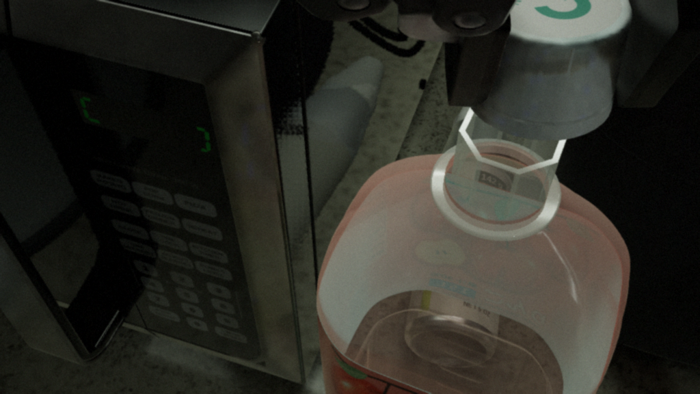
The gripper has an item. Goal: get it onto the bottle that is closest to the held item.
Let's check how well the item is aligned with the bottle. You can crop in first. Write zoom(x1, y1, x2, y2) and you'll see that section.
zoom(400, 0, 700, 300)
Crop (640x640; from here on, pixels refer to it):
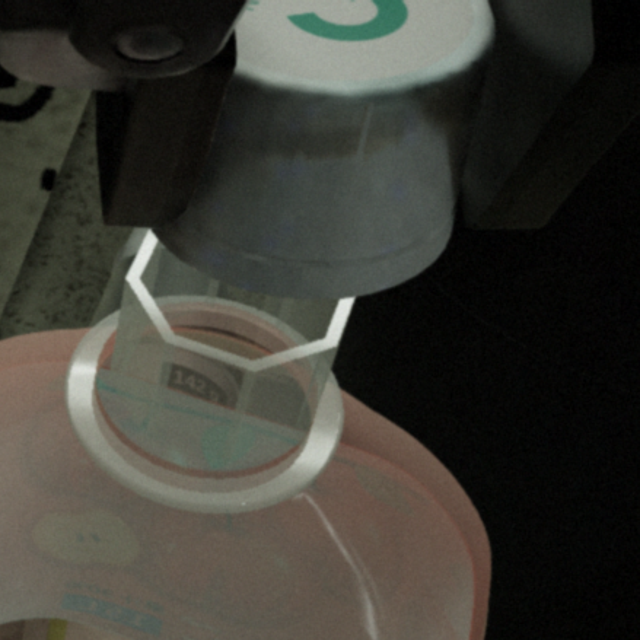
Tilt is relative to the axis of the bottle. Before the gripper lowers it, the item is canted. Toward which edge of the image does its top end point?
Left
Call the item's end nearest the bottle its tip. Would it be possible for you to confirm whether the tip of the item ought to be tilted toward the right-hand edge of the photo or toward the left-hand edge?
It ought to be tilted toward the left-hand edge.
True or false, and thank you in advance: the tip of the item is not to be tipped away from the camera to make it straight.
False
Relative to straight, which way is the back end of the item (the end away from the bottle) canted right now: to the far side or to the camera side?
Far side
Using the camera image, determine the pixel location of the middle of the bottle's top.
(243, 280)
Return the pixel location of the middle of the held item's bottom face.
(293, 206)
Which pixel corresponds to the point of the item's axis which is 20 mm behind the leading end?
(323, 33)
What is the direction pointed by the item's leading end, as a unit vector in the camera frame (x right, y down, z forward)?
[0.03, 0.72, 0.70]
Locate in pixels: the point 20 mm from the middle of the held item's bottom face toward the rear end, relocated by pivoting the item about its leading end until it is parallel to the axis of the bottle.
(336, 54)
